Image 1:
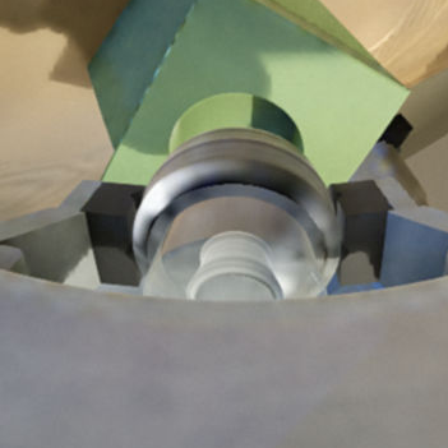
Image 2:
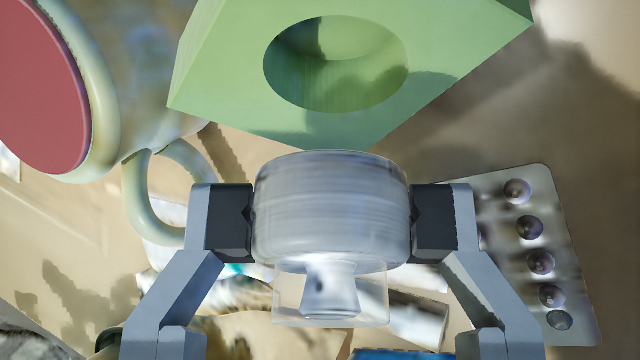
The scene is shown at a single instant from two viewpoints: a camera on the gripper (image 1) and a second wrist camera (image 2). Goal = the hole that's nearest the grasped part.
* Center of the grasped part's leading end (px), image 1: (238, 204)
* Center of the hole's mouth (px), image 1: (236, 155)
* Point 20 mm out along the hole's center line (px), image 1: (234, 190)
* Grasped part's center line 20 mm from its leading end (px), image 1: (236, 252)
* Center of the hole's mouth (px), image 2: (335, 70)
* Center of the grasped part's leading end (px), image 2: (330, 178)
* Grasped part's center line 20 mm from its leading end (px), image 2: (330, 252)
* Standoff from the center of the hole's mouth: 32.6 mm
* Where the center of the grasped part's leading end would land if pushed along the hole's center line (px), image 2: (331, 80)
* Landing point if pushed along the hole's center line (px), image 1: (239, 142)

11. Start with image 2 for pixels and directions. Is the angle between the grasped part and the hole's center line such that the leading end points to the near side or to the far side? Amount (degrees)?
7 degrees to the near side

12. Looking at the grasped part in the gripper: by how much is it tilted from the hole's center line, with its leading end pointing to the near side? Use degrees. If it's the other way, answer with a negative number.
7

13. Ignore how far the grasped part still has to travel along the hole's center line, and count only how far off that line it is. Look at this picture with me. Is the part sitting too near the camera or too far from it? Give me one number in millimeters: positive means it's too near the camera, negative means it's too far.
-4.5 mm

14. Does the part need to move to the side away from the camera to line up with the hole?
No

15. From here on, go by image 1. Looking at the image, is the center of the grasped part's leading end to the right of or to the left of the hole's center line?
Right

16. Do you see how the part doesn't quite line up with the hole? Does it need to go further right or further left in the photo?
It needs to go further left.
